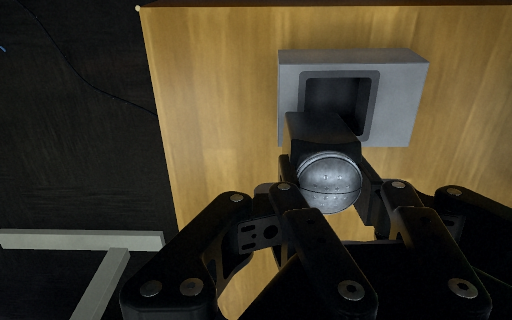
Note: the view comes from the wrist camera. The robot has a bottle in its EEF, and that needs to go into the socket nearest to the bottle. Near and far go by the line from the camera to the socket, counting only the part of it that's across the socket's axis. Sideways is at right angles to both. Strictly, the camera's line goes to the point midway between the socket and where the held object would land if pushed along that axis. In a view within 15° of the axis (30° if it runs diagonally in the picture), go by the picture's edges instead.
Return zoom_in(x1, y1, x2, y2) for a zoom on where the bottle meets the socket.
zoom_in(160, 10, 400, 250)
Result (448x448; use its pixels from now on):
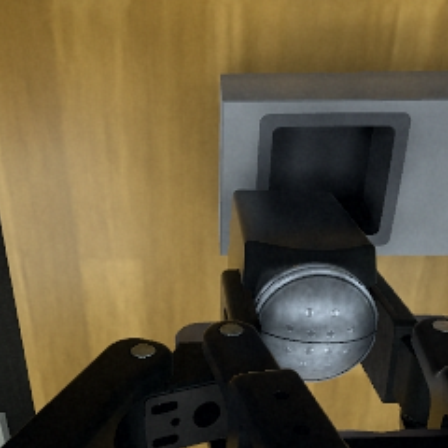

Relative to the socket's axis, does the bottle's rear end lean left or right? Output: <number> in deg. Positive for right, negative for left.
+4

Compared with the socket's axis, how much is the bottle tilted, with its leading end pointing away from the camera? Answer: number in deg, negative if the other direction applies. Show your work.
If it were straight, the bottle would be seen about 28° from end-on
It's seen about 22° from end-on
Its rear end leans 28 - 22 = 6° toward the camera, so its leading end points away from the camera
Answer: +6

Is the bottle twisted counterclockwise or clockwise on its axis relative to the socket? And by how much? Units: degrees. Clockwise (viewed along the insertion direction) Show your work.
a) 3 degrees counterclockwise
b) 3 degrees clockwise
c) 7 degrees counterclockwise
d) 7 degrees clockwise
Across its leading end, its midline runs from (229,235) to (327,238)
Matched to the socket, that would run from (229,237) to (327,236)
So it's rolled about 3° clockwise
Answer: b

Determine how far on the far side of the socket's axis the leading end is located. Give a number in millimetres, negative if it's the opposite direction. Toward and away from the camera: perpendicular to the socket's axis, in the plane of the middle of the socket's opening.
+10.4

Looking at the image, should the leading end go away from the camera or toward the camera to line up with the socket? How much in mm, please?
10.4 mm toward
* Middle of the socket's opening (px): (328,183)
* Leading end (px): (278,237)
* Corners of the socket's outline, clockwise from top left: (272,126), (397,125), (378,235), (266,235)
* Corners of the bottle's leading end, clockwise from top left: (232,187), (333,191), (320,283), (226,280)
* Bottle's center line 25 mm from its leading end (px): (289,265)
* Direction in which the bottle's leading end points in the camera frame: [0.01, -0.41, 0.91]
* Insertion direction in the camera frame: [0.04, -0.52, 0.85]
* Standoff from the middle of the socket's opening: 6.1 mm
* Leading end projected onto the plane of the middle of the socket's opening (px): (276,229)
